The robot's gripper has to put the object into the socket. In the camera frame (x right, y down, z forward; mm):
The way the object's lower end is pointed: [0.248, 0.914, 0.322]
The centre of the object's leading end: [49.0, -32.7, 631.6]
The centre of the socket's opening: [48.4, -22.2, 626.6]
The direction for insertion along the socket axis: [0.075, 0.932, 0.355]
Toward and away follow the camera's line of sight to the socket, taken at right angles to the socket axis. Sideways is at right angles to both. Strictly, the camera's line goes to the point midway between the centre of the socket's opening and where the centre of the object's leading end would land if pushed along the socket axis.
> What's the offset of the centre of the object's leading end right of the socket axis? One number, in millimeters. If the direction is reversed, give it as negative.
0.7
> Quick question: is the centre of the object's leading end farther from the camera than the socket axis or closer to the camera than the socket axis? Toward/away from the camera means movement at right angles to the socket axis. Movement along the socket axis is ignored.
farther
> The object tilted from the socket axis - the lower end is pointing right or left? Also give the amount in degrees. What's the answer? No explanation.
10° right
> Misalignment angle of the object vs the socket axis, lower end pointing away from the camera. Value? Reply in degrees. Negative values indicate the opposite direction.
-1
